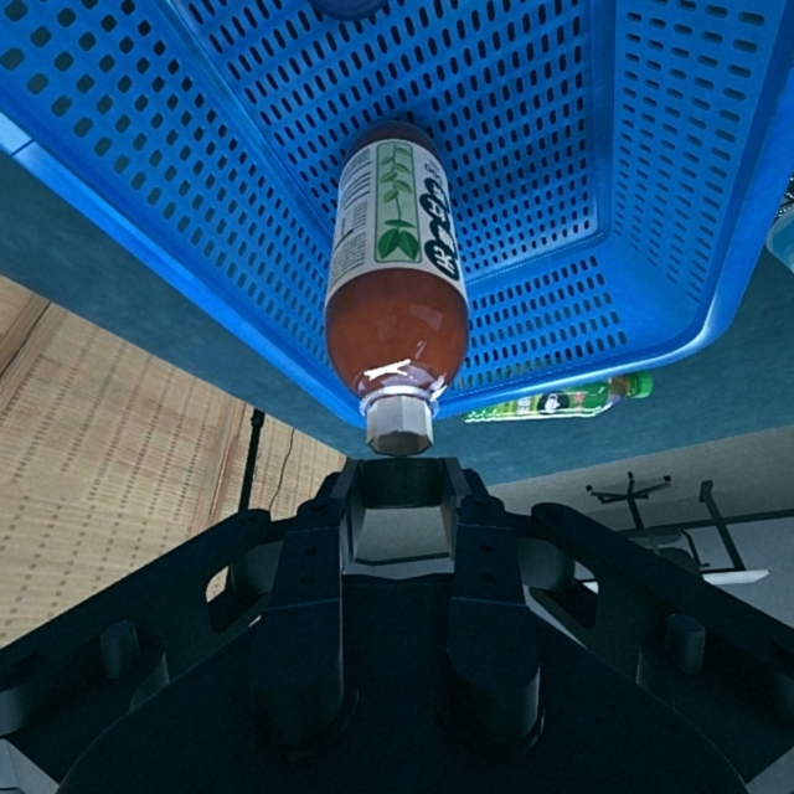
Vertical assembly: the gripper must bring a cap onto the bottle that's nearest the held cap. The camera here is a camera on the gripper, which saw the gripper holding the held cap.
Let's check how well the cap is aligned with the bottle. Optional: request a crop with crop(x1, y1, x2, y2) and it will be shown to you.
crop(340, 390, 470, 520)
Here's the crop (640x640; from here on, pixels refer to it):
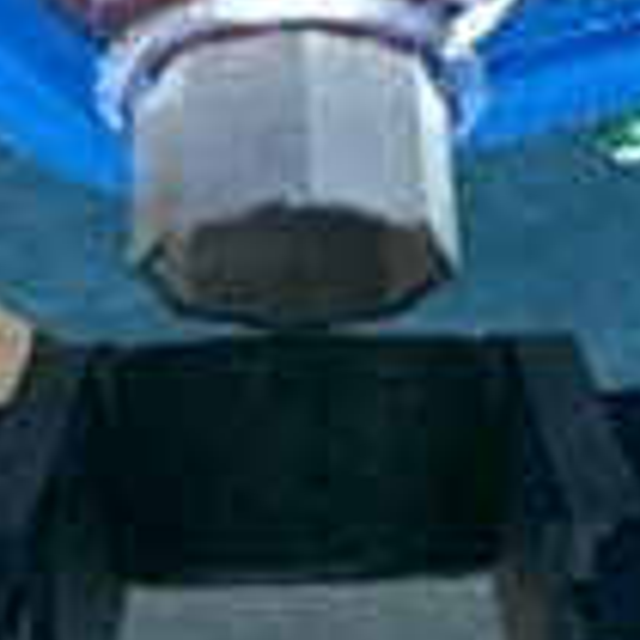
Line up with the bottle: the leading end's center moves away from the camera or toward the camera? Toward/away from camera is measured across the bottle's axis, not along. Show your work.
Leading end at x=299, y=350, bottle at x=295, y=270
Gap along the axis ≈ 5.3 mm
Pushed straight on, it lands at x=297, y=287
Its miss has a component of 17.4 px away from the camera
Scale that way ≈ 5.33 px/mm
Offset = 17.4 / 5.33 = 3.3 mm
Answer: toward
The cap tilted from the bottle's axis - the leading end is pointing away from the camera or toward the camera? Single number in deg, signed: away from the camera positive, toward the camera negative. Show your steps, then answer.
If it were straight, the cap would be seen about 68° from end-on
It's seen about 85° from end-on
Its rear end leans 85 - 68 = 17° away from the camera, so its leading end points toward the camera
Answer: -17
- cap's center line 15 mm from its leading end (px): x=305, y=552
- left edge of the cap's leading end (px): x=101, y=357
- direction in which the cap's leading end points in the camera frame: [-0.03, -0.97, 0.25]
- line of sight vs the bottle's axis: 65 degrees
